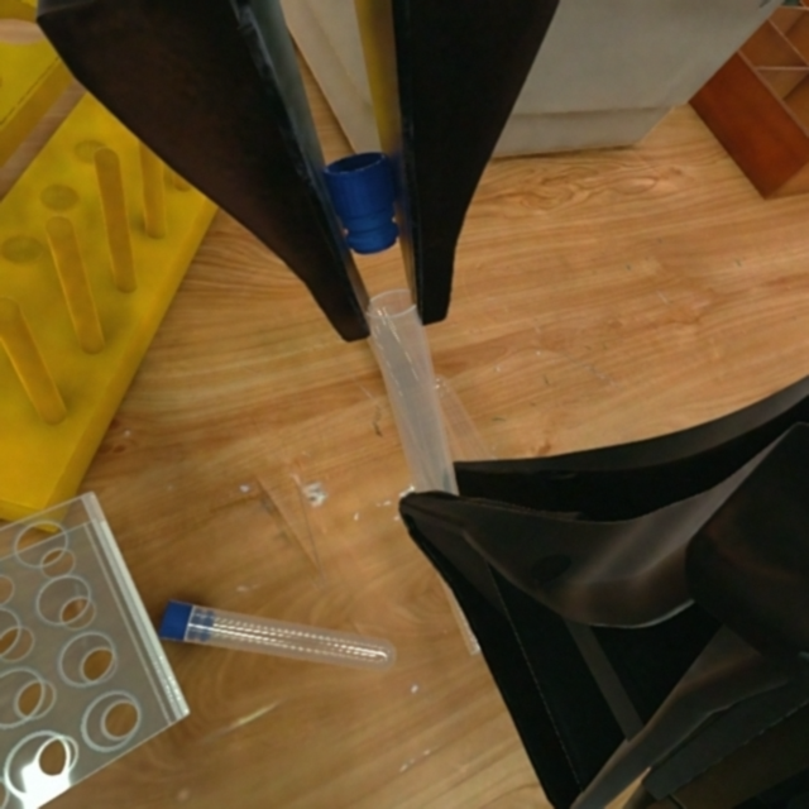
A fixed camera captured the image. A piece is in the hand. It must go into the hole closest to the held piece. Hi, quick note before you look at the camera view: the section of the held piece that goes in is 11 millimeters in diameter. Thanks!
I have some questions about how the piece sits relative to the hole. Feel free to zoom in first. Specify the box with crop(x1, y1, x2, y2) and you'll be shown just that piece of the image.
crop(250, 100, 510, 360)
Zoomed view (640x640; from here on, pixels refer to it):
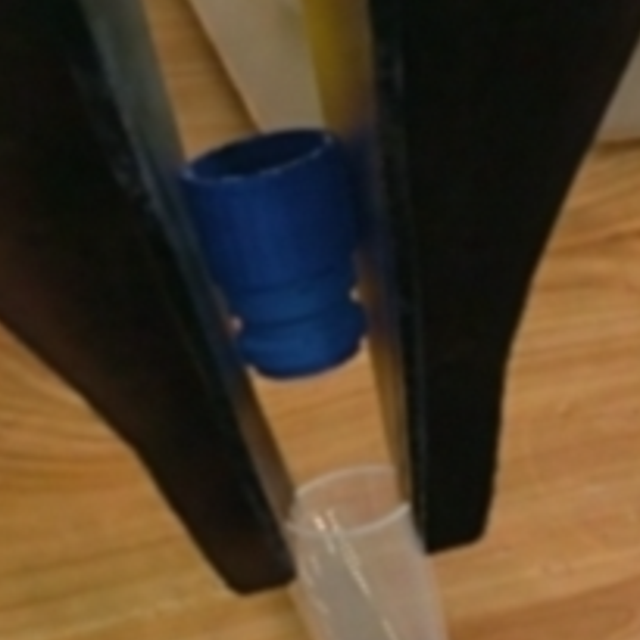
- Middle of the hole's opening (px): (349, 499)
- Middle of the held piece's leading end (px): (307, 357)
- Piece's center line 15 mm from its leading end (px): (263, 176)
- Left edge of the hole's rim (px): (285, 515)
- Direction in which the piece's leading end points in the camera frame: [0.20, 0.78, 0.59]
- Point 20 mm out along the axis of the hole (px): (295, 278)
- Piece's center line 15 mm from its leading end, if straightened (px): (263, 176)
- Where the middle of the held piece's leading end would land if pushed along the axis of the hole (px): (339, 488)

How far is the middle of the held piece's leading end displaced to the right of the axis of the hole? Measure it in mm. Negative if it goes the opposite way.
-1

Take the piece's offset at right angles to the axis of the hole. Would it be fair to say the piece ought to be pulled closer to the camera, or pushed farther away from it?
pulled

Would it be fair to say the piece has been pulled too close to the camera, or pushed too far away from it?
pushed
